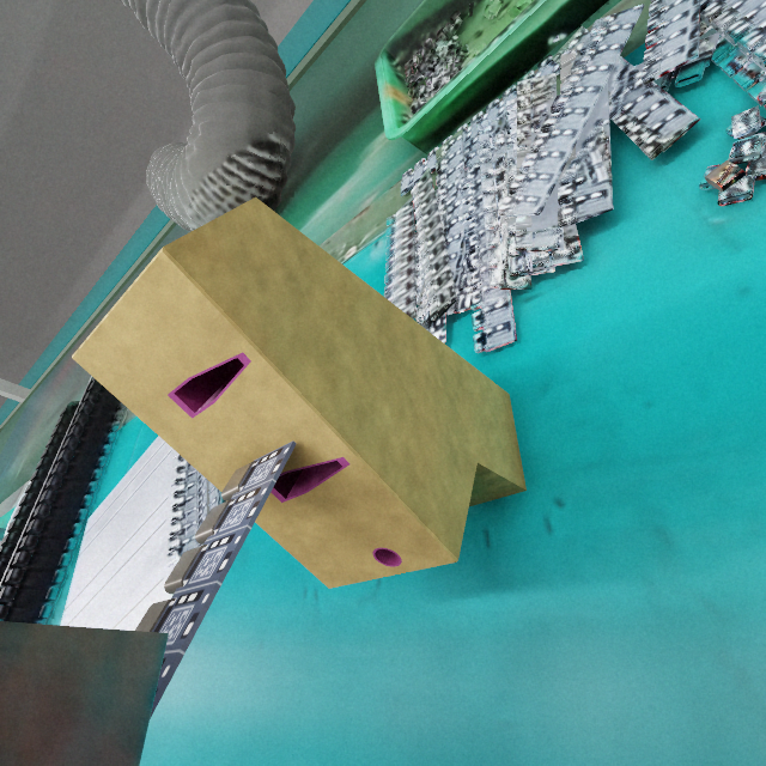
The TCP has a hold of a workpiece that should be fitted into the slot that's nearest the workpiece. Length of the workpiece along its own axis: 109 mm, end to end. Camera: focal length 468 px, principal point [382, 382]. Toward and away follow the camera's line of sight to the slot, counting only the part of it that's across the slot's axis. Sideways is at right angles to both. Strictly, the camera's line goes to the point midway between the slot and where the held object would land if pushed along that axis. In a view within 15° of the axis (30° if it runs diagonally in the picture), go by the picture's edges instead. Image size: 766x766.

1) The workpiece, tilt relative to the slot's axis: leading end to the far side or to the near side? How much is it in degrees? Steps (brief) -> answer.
If it were straight, the workpiece would be seen about 54° from end-on
It's seen about 55° from end-on
Its back end leans 55 - 54 = 1° to the far side, so its leading end points to the near side
Answer: near side, 1°
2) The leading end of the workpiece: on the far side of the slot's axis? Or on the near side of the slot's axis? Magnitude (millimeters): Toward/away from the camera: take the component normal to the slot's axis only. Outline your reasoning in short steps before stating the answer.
Leading end at [268, 455], slot at [306, 477]
Gap along the axis ≈ 0.6 mm
Pushed straight in, it lands at [269, 453]
Its miss has a component of 2.2 px to the near side
Scale that way ≈ 2.6 px/mm
Offset = 2.2 / 2.6 = 0.8 mm
Answer: near side, 0.8 mm
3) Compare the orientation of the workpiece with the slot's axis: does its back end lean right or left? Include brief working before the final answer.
Leading end at [268, 455]
30 mm back along its center line: [199, 576]
If it were straight, that would be at [188, 570]
The difference has a component of 12.2 px right
At about 5.57 px/mm, that's 12.2 / 5.57 = 2.2 mm
Its back end leans asin(2.2 / 30) = 4° that way, so its leading end points left
Answer: right
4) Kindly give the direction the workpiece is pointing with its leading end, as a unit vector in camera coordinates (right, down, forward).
[0.24, -0.62, 0.75]
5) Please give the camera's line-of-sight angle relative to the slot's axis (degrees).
54°
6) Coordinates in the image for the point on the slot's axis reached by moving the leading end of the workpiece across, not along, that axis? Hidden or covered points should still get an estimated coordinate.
[305, 479]
